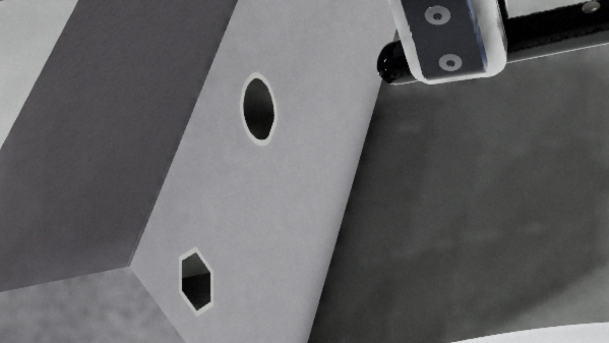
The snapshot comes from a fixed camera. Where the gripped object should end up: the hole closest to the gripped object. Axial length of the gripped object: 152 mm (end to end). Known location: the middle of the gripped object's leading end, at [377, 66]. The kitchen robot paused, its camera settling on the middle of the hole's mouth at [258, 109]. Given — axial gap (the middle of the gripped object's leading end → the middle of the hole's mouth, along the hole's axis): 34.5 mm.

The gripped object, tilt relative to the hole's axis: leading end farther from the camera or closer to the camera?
closer
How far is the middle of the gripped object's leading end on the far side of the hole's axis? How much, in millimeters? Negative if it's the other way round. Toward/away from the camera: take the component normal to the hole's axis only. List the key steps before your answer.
Leading end at [377, 66], hole at [258, 109]
Gap along the axis ≈ 34.5 mm
Pushed straight in, it lands at [253, 97]
Its miss has a component of 2.2 px closer to the camera
Scale that way ≈ 1.9 px/mm
Offset = 2.2 / 1.9 = 1.2 mm
Final answer: -1.2
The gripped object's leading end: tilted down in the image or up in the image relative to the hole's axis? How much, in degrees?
up, 2°
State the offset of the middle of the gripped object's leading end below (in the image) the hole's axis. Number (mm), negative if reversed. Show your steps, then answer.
Leading end at [377, 66], hole at [258, 109]
Gap along the axis ≈ 34.5 mm
Pushed straight in, it lands at [253, 97]
Its miss has a component of 12.8 px up in the image
Scale that way ≈ 4.03 px/mm
Offset = 12.8 / 4.03 = 3.2 mm
Final answer: -3.2
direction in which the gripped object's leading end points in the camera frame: [-0.94, 0.18, 0.29]
